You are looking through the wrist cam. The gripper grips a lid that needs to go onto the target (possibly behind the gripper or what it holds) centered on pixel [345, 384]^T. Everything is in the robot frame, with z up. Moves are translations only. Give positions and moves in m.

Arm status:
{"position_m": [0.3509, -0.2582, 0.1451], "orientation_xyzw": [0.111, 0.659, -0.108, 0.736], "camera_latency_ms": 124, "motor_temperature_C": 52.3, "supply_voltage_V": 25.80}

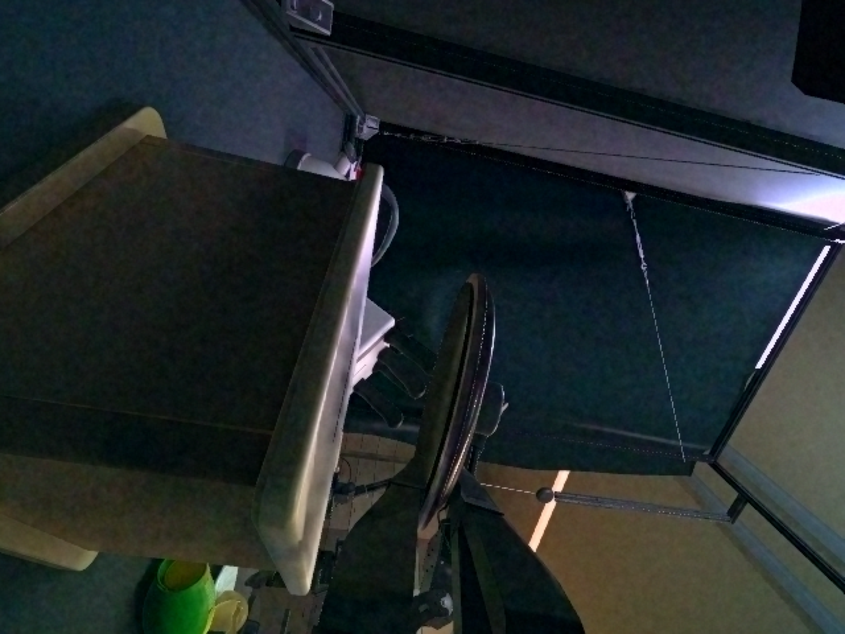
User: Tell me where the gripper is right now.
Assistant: [0.3509, -0.2582, 0.1451]
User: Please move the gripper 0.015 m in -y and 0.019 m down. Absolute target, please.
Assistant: [0.3509, -0.2732, 0.1261]
